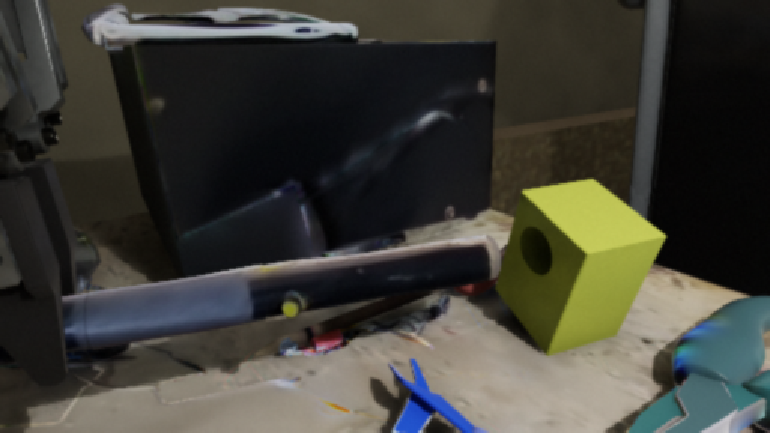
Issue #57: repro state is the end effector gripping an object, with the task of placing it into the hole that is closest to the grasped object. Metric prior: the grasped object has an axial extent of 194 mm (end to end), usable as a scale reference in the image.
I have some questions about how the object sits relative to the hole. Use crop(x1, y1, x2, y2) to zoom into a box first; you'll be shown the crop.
crop(250, 80, 600, 430)
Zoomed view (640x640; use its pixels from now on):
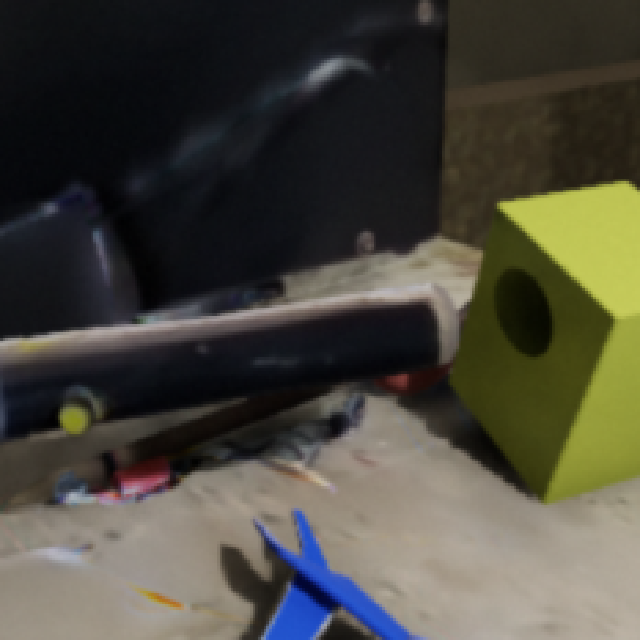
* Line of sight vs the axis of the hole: 55.2°
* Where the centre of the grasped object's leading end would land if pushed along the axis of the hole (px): (511, 308)
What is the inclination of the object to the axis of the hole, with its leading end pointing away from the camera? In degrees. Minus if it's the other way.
1.2
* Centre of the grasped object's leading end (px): (438, 323)
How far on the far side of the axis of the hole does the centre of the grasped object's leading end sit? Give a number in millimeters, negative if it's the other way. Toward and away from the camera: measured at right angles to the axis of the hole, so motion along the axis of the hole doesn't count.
3.3
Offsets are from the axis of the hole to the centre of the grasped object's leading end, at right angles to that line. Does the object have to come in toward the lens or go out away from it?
in
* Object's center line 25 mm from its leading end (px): (334, 339)
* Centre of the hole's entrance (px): (522, 312)
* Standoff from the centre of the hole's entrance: 18.9 mm
